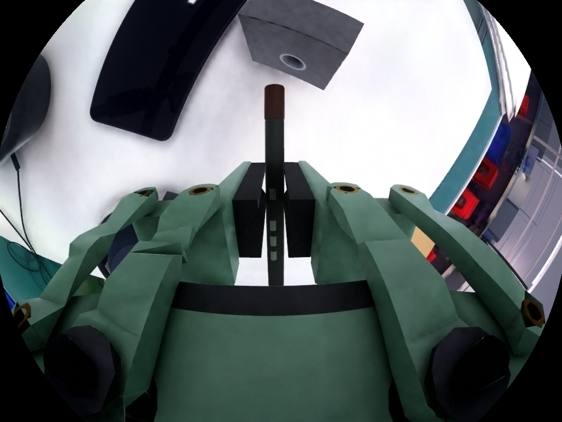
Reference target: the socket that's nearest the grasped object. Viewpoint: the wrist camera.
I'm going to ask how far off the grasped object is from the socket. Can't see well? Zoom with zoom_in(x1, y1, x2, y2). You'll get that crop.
zoom_in(200, 30, 320, 150)
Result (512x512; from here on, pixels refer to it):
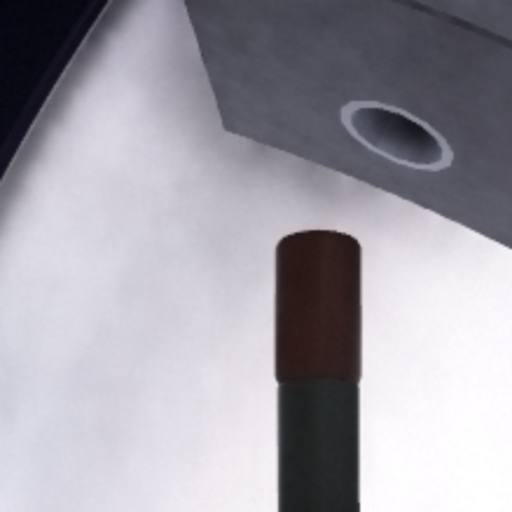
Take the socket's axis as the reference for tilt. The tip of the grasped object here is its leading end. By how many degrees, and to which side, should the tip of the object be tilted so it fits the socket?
25° to the right
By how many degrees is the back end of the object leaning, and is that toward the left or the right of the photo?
25°, toward the right.
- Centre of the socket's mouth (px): [396, 136]
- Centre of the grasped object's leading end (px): [318, 240]
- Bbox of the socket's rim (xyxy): [351, 107, 442, 164]
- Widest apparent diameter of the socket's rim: 99 px
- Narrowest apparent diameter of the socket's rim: 41 px
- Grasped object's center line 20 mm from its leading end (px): [318, 385]
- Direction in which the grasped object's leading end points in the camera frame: [0.00, -0.96, -0.28]
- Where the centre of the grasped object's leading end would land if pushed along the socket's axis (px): [381, 129]
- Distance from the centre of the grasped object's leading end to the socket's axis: 2.2 mm
